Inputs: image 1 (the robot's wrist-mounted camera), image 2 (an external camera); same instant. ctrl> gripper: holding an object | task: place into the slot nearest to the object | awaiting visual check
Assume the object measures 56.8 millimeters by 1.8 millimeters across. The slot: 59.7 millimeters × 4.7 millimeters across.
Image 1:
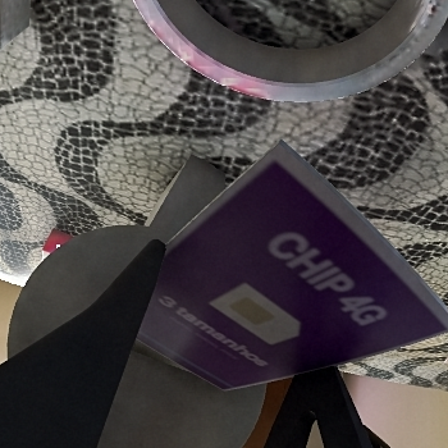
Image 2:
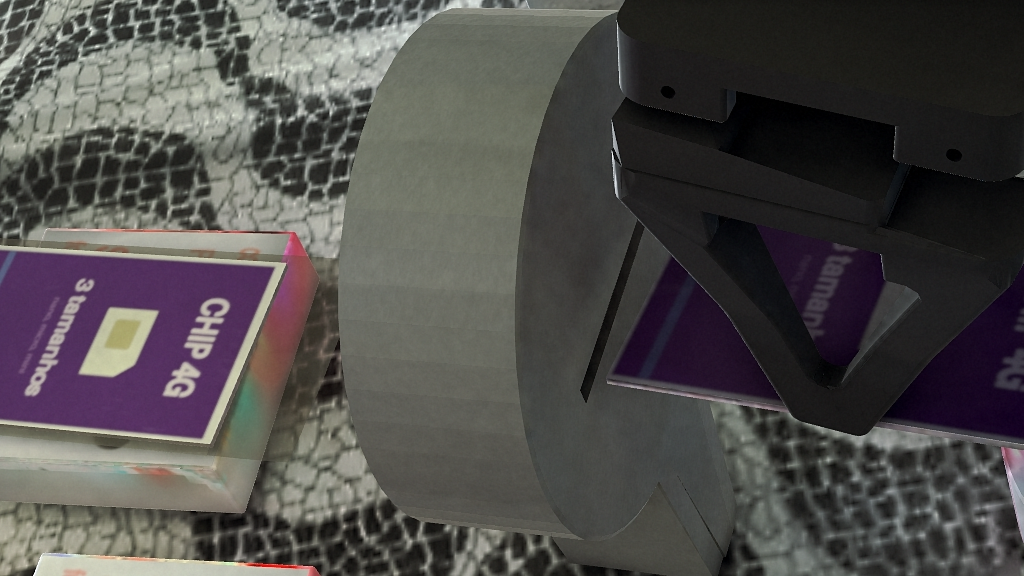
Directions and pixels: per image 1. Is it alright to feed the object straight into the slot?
No. Tilt the object's rear end 3.8° toward the camera, pivoting on its leading end. Turn it 9.5° counterclockwise, as seen from its rear end. Move the object 2.2 mm up in the image. Then slide it straight in.
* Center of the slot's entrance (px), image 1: (153, 352)
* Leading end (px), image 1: (164, 353)
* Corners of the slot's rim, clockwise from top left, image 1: (80, 316), (221, 371), (218, 381), (76, 328)
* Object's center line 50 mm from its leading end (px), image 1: (252, 316)
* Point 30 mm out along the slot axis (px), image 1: (187, 335)
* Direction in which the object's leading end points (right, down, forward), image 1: [-0.54, 0.38, 0.75]
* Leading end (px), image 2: (656, 282)
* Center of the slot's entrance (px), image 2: (623, 277)
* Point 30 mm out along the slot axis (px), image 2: (765, 286)
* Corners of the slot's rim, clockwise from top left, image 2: (658, 157), (663, 171), (586, 403), (580, 389)
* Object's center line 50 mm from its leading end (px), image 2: (899, 316)
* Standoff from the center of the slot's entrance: 7.9 mm
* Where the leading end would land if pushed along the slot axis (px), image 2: (619, 279)
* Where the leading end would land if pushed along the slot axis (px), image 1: (156, 357)
